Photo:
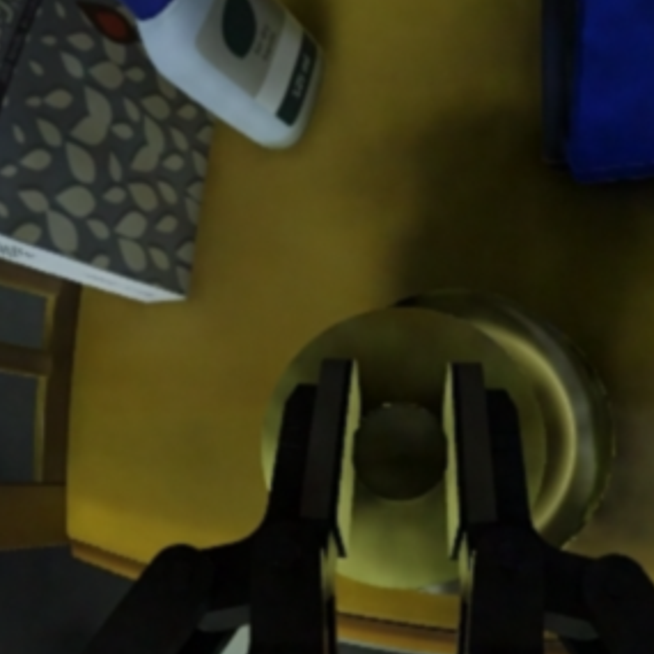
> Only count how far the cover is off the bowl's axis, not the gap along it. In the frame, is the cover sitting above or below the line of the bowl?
Below

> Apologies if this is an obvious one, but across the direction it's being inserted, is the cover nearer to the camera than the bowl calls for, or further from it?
further

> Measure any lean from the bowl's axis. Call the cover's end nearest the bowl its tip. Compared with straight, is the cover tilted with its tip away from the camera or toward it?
It's tilted with its tip away from the camera.
